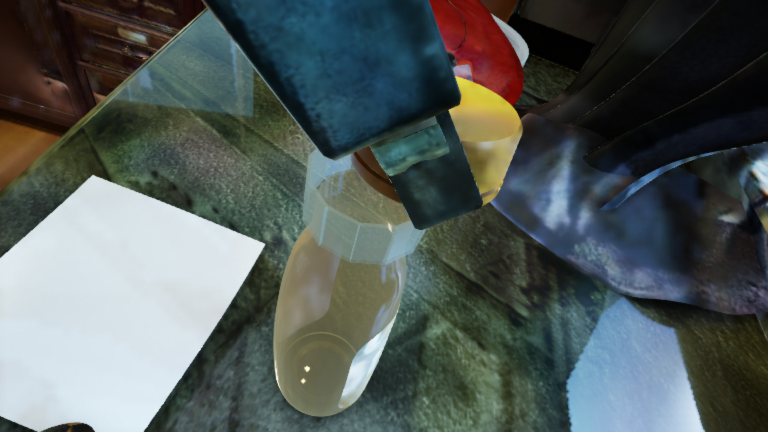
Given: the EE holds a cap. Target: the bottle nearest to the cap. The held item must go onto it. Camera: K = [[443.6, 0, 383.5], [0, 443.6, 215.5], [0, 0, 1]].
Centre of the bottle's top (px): (375, 175)
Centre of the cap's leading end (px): (424, 163)
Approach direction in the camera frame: [-0.21, 0.64, 0.74]
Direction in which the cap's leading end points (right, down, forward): [-0.17, 0.77, 0.62]
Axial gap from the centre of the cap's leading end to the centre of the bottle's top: 7.8 mm
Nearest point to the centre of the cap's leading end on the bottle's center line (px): (379, 158)
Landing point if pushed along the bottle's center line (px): (418, 180)

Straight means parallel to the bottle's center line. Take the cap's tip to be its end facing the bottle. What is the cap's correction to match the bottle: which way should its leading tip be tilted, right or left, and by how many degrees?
Left, 4 degrees

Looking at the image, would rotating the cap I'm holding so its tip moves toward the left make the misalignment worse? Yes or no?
No

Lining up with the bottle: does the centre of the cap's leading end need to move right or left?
Left

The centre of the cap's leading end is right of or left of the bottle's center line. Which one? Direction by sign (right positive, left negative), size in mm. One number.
15.1

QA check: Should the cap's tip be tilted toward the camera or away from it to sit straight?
The tip should be tilted 9° away from the camera.

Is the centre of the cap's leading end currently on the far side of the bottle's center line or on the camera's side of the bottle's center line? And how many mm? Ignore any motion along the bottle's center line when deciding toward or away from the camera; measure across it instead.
4.6 mm to the far side

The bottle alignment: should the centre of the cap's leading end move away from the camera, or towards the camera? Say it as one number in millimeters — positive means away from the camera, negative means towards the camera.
-4.6
